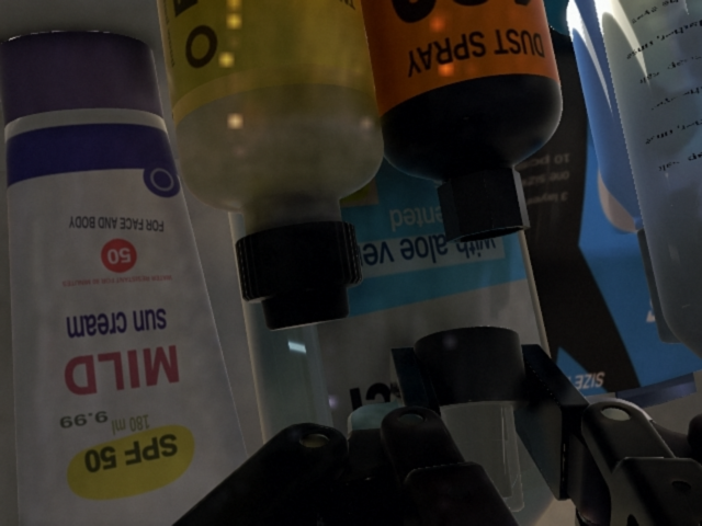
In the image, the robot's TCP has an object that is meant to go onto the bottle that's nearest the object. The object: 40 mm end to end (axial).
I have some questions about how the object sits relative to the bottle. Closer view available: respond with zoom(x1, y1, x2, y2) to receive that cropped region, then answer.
zoom(190, 140, 560, 510)
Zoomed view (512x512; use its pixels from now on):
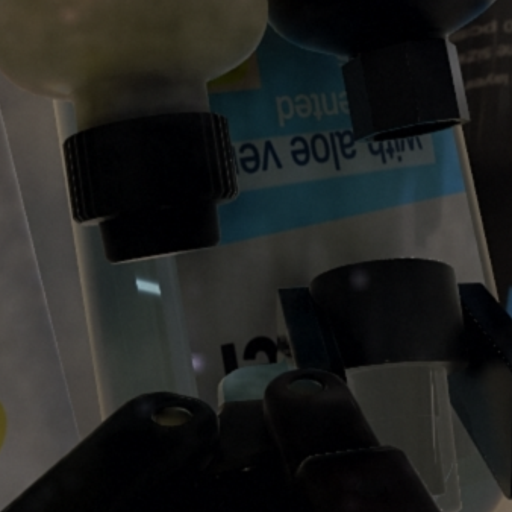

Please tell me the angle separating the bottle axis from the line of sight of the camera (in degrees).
83.5

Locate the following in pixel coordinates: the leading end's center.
[380, 276]

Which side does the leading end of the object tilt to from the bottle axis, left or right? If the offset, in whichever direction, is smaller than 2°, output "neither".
Right

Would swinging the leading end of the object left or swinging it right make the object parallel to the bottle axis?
Left

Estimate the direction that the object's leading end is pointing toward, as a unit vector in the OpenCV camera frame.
[-0.06, -0.93, 0.36]

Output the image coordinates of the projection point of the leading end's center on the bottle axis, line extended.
[438, 267]

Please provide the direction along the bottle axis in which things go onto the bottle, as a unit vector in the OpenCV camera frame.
[-0.16, -0.98, 0.11]

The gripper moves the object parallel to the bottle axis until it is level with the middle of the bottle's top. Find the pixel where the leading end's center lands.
[356, 141]

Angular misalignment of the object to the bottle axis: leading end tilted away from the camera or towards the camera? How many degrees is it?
16.0° away

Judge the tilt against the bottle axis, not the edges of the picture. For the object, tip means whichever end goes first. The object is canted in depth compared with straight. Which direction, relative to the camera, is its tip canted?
Away from the camera

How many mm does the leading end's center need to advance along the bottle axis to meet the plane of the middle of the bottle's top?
25 mm

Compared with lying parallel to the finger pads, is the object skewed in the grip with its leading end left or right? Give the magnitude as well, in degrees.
0.8° left

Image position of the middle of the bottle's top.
[412, 131]

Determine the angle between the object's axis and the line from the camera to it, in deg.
76.2
